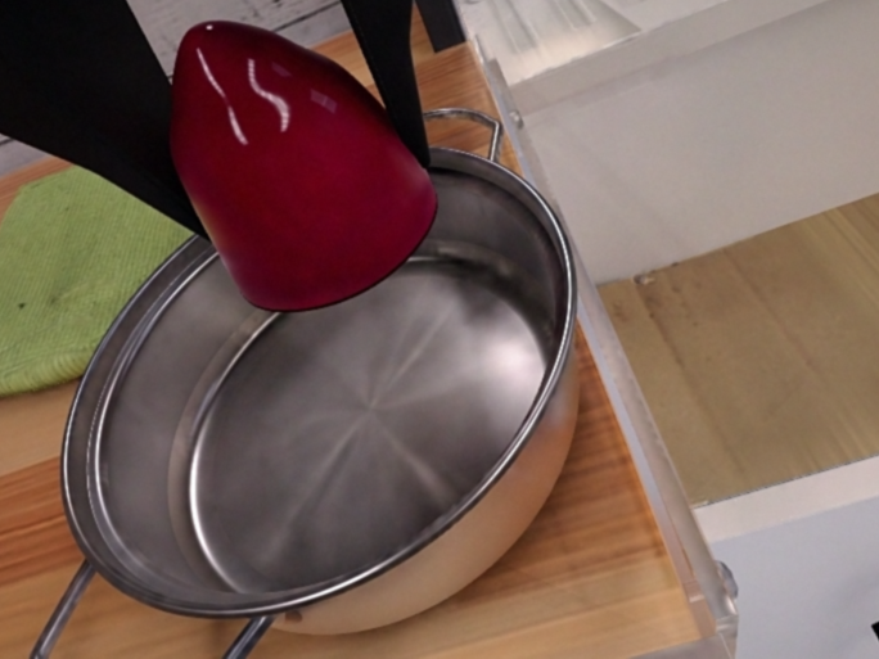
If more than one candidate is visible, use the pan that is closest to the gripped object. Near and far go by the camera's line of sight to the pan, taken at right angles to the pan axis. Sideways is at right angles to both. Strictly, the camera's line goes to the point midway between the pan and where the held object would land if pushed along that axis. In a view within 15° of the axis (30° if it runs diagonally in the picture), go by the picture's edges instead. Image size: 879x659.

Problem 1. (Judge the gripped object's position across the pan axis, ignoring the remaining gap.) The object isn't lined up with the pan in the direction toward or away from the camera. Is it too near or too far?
Too far

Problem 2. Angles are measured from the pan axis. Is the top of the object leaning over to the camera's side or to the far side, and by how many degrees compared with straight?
To the far side, 1.9 degrees.

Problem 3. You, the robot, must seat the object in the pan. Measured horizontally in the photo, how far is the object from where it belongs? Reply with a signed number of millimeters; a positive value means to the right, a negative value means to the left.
+14.3 mm

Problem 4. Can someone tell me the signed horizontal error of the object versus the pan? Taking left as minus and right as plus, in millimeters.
+14.3 mm
